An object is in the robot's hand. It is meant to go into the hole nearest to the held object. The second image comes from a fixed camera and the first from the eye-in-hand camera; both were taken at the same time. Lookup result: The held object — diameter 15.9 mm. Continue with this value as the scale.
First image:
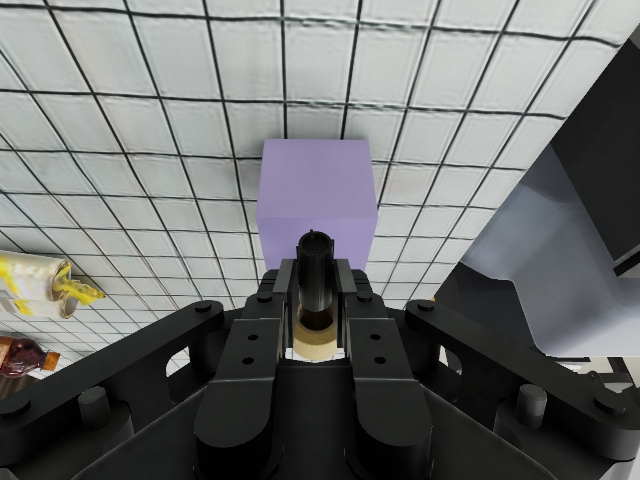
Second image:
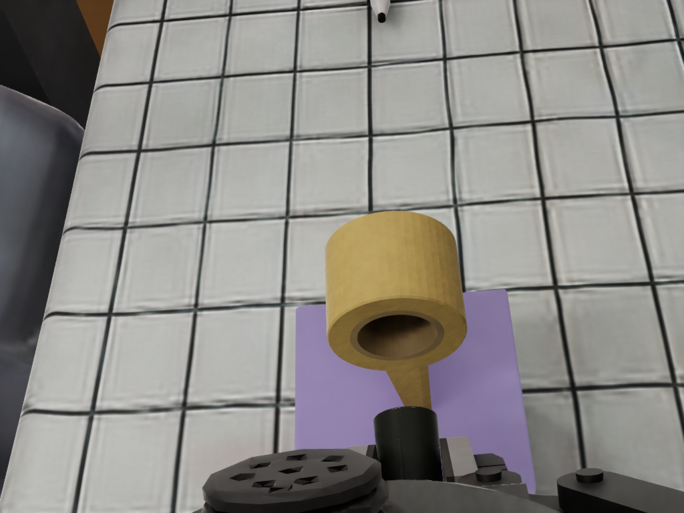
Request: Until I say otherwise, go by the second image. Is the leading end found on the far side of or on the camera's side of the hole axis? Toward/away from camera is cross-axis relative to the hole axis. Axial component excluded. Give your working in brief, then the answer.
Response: The second image: leading end at (405, 418), hole at (397, 336)
The first image: leading end at (315, 297), hole at (316, 312)
Let g be the gap along the axis, d the offset away from the second image's camera, and s the offset to the right in the second image
s ≈ 0.4 mm
In the second image it looks 20.2 mm out along the axis: 0.85 g + 0.52 d = 20.2
In the first image it looks 7.1 mm out along the axis: 0.38 g + 0.92 d + 0.02 s = 7.1
Solving: g = 25.5 mm, d = -2.8 mm
Answer: Camera's side

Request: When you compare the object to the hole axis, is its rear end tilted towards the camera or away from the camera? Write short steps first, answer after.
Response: If it were straight, the object would be seen about 63° from end-on
It's seen about 68° from end-on
Its rear end leans 68 - 63 = 5° away from the camera, so its leading end points towards the camera
Answer: Away

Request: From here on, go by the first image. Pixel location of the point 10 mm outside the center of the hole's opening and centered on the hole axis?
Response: (316, 304)

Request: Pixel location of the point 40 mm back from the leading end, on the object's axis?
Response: (315, 246)

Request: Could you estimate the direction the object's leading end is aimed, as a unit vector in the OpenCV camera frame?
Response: [-0.01, 0.63, 0.78]

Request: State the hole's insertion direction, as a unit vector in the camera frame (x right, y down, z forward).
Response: [-0.01, 0.56, 0.83]

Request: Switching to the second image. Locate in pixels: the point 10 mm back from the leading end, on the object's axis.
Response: (408, 457)

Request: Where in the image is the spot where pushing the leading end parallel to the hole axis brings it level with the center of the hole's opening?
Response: (398, 330)

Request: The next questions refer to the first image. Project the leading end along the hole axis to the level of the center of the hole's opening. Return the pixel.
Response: (315, 317)
